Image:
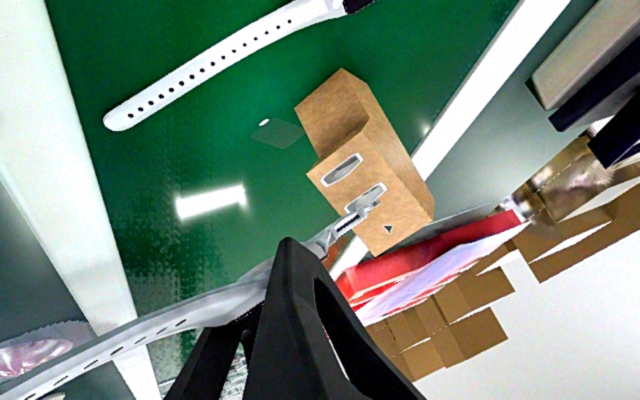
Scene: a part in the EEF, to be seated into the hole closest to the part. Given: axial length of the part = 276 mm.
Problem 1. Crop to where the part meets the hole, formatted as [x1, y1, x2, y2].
[270, 150, 420, 300]
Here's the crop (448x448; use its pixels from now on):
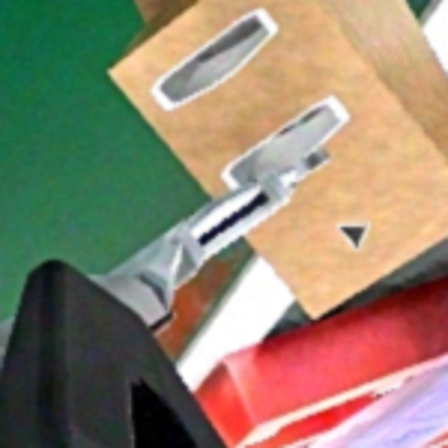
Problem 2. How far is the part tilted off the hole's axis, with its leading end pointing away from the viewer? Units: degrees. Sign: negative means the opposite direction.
12
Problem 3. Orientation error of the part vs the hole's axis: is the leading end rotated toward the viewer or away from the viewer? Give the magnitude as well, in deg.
12 degrees away
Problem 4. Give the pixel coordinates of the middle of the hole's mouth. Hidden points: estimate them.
[285, 148]
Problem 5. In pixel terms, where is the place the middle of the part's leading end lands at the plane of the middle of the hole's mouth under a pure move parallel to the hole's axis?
[293, 163]
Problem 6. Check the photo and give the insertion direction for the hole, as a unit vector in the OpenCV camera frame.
[0.24, -0.36, 0.90]
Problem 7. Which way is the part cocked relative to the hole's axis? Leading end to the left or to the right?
right
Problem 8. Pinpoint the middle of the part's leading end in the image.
[284, 184]
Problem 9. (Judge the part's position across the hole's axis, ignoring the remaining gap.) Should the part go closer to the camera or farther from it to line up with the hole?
Closer
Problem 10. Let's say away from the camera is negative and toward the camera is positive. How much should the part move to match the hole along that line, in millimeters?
+2.2 mm
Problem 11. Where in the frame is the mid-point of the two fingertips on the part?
[1, 361]
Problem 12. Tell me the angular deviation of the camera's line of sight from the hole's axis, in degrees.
23
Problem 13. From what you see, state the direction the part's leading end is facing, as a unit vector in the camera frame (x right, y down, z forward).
[0.32, -0.12, 0.94]
